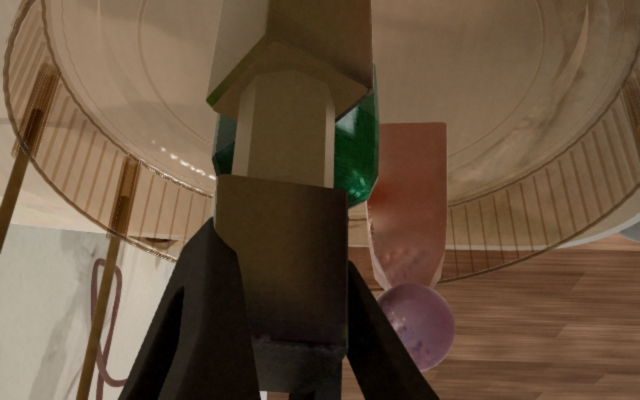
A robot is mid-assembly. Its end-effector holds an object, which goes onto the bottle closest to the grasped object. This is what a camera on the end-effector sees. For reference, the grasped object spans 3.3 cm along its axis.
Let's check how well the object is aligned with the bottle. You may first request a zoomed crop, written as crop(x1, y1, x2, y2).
crop(140, 80, 450, 390)
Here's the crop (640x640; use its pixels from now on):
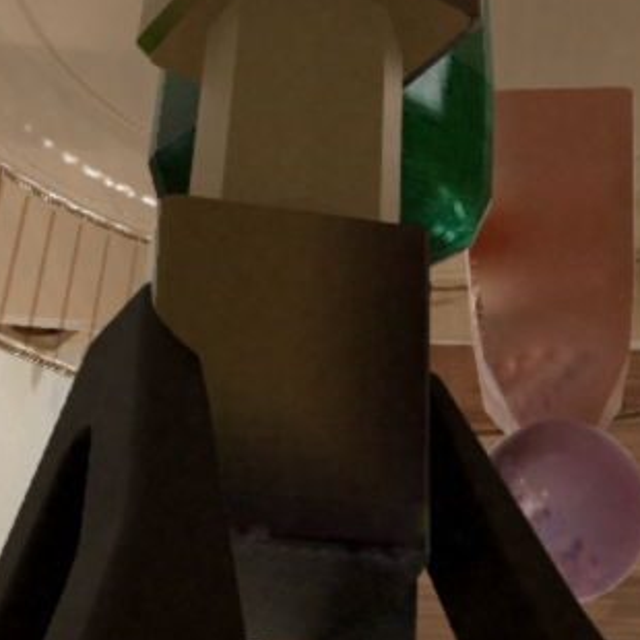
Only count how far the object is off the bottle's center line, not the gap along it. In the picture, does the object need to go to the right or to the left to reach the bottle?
It needs to go to the right.
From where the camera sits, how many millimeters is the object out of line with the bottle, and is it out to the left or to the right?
1.8 mm, to the left
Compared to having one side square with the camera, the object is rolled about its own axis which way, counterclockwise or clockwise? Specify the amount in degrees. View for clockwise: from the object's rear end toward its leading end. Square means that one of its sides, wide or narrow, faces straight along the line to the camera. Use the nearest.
clockwise, 9.0°
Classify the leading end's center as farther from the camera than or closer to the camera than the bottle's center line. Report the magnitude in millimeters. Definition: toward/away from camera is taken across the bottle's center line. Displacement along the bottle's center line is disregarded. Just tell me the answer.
closer, 0.1 mm
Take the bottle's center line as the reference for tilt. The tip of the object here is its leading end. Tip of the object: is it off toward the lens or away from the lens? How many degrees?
Away from the lens, 4.2°
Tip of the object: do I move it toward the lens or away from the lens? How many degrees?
Toward the lens, 4.2°
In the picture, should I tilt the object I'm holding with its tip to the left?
No
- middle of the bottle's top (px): (291, 254)
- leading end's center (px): (271, 295)
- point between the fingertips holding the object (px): (269, 353)
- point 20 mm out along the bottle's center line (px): (280, 422)
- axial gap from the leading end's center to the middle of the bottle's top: 5.3 mm
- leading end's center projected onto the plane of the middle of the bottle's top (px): (275, 253)
